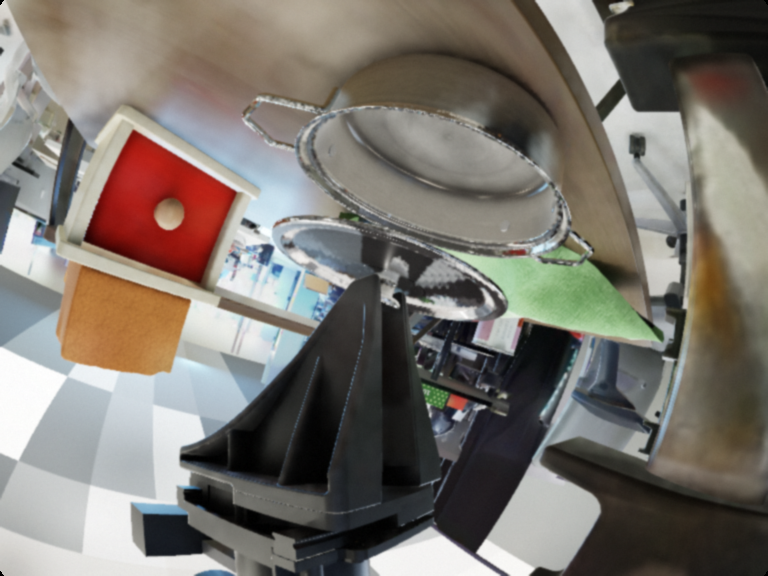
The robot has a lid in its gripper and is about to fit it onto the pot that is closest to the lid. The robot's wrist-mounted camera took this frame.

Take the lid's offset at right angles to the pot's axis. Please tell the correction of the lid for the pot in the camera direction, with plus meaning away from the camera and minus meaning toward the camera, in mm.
-23.7 mm

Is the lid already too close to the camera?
No

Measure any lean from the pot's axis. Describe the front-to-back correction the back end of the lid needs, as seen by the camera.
Leaning away from the camera

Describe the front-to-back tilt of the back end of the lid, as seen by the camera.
Leaning toward the camera

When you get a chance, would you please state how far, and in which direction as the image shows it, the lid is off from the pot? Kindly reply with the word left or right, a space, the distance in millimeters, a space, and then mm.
left 5.1 mm

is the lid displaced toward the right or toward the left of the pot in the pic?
toward the left

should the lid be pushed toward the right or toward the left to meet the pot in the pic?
toward the right
